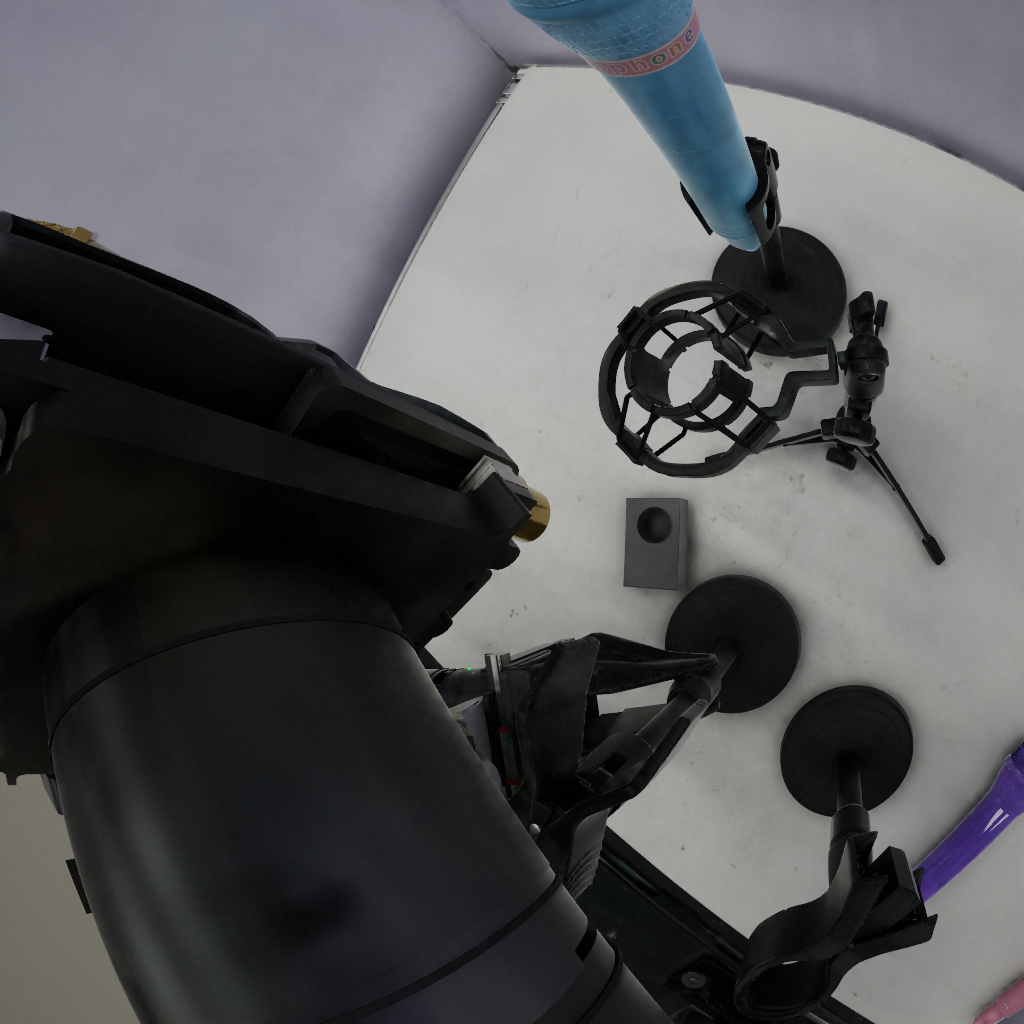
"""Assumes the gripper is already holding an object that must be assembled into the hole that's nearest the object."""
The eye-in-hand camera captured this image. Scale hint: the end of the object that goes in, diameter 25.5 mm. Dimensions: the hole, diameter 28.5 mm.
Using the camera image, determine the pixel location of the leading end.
(529, 516)
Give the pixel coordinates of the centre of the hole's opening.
(654, 525)
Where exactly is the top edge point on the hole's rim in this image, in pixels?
(655, 506)
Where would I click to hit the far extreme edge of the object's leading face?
(508, 516)
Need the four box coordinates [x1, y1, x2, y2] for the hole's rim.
[637, 506, 671, 543]
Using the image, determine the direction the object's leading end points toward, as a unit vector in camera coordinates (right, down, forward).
[0.61, 0.25, 0.75]
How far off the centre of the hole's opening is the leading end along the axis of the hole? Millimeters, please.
Unclear from this far: about 153 to 194 mm. A closer look would help.
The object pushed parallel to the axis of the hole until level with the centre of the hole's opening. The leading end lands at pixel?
(652, 523)
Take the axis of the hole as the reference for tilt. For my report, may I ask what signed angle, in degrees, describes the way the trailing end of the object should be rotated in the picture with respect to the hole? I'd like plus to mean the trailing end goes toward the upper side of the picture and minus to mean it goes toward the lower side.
-12.0°
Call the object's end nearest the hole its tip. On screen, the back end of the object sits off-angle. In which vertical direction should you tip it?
Down
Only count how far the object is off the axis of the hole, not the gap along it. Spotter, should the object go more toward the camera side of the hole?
Yes
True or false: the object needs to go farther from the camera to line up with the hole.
False
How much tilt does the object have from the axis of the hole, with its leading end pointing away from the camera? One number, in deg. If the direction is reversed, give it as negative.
-5.6
